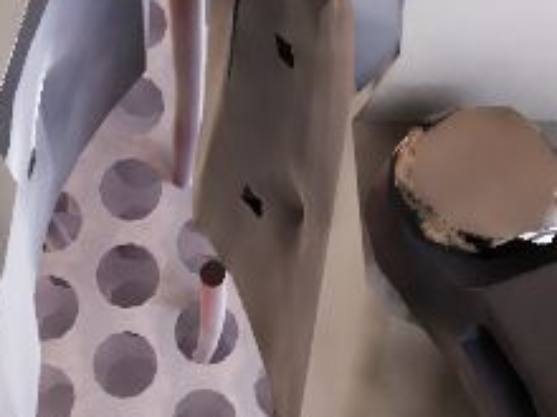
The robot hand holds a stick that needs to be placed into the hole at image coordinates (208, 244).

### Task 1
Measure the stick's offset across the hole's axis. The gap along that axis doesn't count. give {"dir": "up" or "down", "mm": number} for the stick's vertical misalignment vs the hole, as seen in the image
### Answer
{"dir": "up", "mm": 8.3}
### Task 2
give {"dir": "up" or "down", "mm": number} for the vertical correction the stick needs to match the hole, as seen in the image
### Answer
{"dir": "down", "mm": 8.3}
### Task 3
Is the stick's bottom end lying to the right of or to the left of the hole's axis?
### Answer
Left
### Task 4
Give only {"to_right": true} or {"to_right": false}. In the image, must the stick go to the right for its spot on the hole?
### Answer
{"to_right": true}
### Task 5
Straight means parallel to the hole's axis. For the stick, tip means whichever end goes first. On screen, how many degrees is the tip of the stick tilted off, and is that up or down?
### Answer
3°, down
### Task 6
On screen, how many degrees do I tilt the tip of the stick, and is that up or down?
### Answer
3°, up
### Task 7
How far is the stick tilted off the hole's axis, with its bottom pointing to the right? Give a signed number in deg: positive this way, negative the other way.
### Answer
1
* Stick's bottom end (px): [182, 177]
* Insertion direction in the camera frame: [-0.01, 0.31, 0.95]
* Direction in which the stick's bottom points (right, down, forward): [0.01, 0.36, 0.93]
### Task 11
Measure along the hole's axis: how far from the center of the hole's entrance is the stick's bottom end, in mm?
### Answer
Hard to tell when looking along the axis: about 0 to 4 mm. A look from the side would settle it.
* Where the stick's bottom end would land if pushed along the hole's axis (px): [182, 178]
